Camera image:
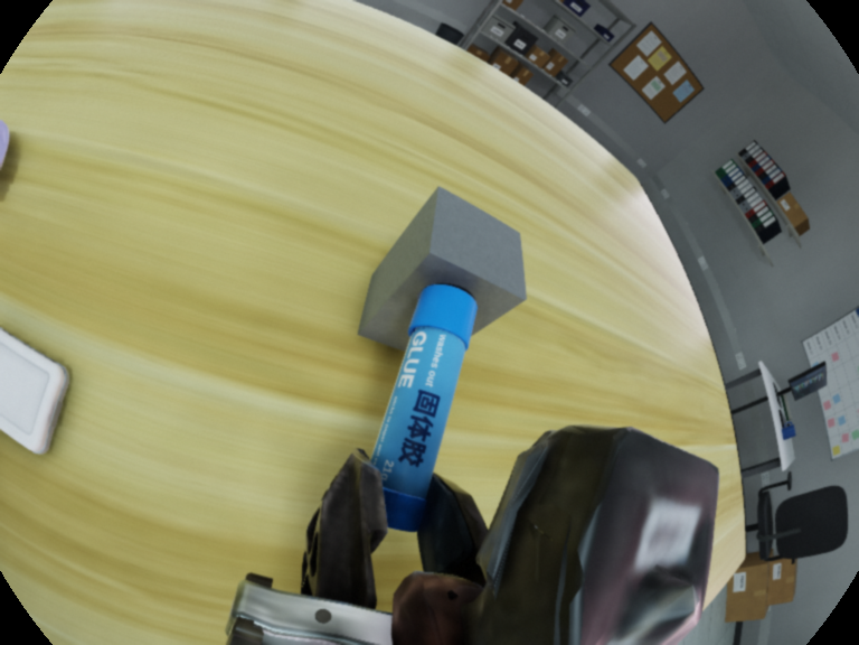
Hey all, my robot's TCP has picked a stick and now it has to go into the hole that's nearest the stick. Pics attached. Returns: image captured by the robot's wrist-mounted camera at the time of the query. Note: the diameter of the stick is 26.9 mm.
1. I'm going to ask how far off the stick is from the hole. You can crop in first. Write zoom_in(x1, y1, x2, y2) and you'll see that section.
zoom_in(190, 180, 580, 570)
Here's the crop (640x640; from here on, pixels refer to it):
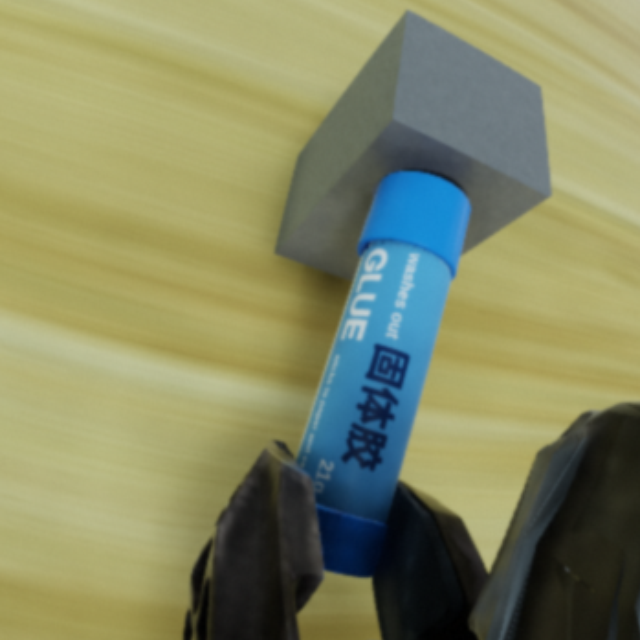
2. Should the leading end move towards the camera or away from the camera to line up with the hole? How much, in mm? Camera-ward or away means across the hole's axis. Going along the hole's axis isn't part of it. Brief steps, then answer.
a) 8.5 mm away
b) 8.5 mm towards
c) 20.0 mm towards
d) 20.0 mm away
Leading end at [424, 198], hole at [419, 199]
Gap along the axis ≈ 5.7 mm
Pushed straight in, it lands at [425, 182]
Its miss has a component of 17.5 px towards the camera
Scale that way ≈ 2.07 px/mm
Offset = 17.5 / 2.07 = 8.5 mm
Answer: a
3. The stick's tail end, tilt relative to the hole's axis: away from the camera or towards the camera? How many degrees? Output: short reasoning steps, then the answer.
If it were straight, the stick would be seen about 54° from end-on
It's seen about 59° from end-on
Its tail end leans 59 - 54 = 5° away from the camera, so its leading end points towards the camera
Answer: Away, 5°
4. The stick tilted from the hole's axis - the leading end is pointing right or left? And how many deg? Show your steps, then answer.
Leading end at [424, 198]
50 mm back along its center line: [374, 370]
If it were straight, that would be at [409, 372]
The difference has a component of 36.1 px left
At about 4.21 px/mm, that's 36.1 / 4.21 = 8.6 mm
Its tail end leans asin(8.6 / 50) = 10° that way, so its leading end points right
Answer: Right, 10°
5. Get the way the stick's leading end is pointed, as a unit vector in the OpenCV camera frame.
[0.27, -0.85, 0.45]
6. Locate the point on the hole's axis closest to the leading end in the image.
[418, 215]
